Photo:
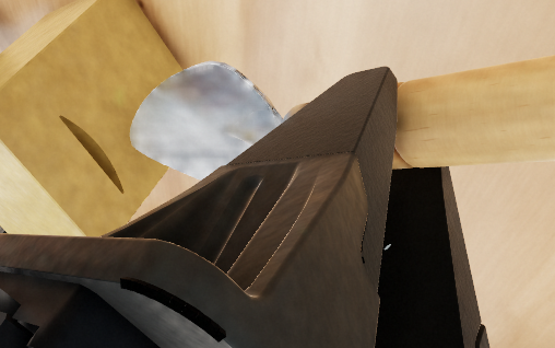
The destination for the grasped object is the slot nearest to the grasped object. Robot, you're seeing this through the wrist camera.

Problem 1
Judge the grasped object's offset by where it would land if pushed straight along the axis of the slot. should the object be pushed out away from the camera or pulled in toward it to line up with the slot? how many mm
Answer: pushed out away from the camera, 7 mm

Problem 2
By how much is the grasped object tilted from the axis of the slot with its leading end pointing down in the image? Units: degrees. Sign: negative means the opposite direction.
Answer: -0.9

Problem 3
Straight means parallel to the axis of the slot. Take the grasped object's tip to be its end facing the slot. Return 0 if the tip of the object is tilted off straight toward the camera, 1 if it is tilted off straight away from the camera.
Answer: 1

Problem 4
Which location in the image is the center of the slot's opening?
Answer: x=96, y=152

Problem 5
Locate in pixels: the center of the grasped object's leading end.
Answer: x=133, y=145

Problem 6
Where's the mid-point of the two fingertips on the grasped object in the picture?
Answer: x=404, y=108

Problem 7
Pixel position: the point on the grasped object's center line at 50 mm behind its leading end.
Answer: x=231, y=133

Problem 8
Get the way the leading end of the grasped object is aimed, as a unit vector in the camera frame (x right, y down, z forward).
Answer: [-0.62, 0.08, 0.78]

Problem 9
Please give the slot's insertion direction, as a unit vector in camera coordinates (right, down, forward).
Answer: [-0.70, 0.11, 0.71]

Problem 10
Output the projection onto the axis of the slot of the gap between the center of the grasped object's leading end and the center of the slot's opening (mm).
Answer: 32 mm

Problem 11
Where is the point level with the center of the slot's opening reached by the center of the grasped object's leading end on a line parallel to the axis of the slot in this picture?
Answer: x=79, y=153
